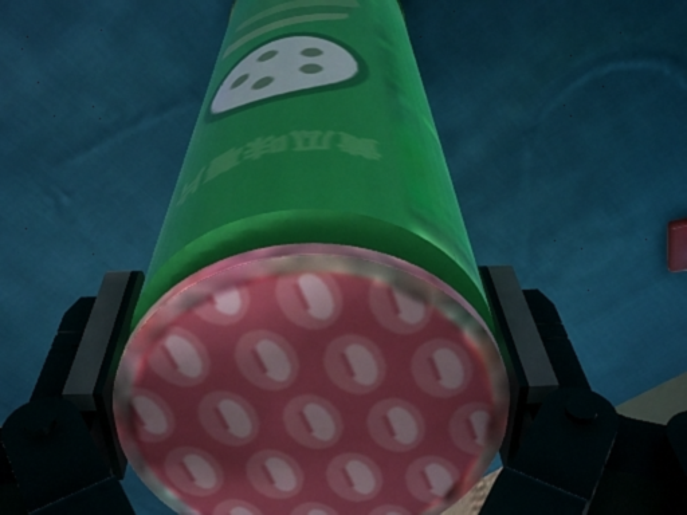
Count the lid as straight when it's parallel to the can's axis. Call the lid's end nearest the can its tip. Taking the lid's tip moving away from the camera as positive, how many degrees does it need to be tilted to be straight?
-3°

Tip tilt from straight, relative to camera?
3° away from the camera.

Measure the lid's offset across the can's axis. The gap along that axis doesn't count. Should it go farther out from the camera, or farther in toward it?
Farther in toward the camera, 2.9 mm.

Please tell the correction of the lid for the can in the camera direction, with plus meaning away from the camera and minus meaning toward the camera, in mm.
-2.9 mm
